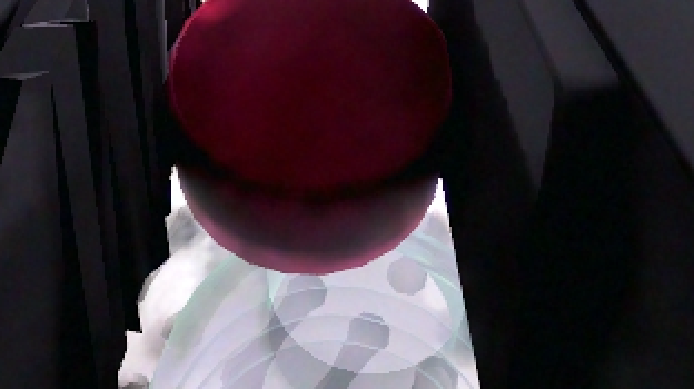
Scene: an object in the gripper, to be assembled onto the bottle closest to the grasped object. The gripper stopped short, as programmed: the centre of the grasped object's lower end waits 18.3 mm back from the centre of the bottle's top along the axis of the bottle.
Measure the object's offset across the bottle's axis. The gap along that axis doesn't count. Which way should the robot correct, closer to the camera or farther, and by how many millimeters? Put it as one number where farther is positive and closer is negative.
-1.4 mm

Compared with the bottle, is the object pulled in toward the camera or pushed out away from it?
Pushed out

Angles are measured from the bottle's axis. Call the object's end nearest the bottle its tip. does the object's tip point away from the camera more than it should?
yes

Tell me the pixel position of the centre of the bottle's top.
[367, 272]

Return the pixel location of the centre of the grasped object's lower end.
[309, 154]

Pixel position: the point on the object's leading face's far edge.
[320, 53]

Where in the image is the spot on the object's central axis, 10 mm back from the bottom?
[310, 92]

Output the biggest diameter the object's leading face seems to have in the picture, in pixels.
263 px

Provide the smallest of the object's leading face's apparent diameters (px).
226 px

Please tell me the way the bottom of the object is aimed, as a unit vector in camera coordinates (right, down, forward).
[-0.02, 0.69, 0.72]

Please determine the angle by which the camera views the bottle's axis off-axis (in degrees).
30 degrees

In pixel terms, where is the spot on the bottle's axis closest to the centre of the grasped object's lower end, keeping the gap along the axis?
[379, 172]

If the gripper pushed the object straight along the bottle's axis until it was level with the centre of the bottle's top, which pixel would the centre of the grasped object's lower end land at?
[306, 255]

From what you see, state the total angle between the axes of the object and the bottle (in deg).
5 degrees
